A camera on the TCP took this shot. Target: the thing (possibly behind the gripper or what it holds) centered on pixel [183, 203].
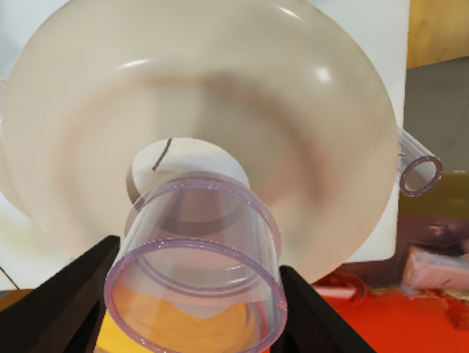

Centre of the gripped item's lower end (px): [204, 224]
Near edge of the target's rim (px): [202, 74]
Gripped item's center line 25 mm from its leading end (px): [194, 295]
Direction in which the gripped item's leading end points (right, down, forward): [0.11, -0.44, 0.89]
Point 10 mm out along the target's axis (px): [178, 225]
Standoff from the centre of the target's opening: 7.1 mm
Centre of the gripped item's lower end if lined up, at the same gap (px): [180, 218]
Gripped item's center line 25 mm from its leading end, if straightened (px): [194, 299]
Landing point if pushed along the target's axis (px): [205, 209]
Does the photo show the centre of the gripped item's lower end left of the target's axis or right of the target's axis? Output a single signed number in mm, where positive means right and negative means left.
7.8
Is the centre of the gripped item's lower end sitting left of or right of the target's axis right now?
Right
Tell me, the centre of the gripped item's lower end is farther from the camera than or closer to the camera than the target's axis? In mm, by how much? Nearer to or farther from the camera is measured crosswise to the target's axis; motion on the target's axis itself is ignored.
Farther, 0.6 mm
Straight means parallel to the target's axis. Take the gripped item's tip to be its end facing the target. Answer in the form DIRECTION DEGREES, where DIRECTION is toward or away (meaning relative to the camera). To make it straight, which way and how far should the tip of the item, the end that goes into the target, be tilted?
toward 4
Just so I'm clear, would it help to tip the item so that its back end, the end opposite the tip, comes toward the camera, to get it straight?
No
